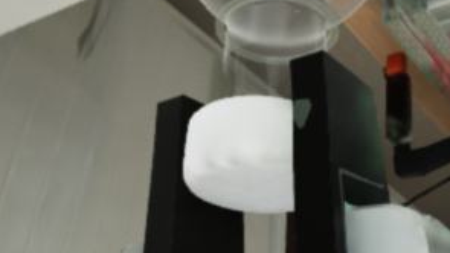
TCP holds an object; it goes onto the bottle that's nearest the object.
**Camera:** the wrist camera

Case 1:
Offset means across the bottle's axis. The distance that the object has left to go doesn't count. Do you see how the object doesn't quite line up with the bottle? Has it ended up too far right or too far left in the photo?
It's ended up too far left.
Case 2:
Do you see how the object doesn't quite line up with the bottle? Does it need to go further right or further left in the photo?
It needs to go further right.
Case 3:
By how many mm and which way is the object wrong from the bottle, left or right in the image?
2.0 mm left
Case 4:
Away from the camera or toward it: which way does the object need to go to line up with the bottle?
away
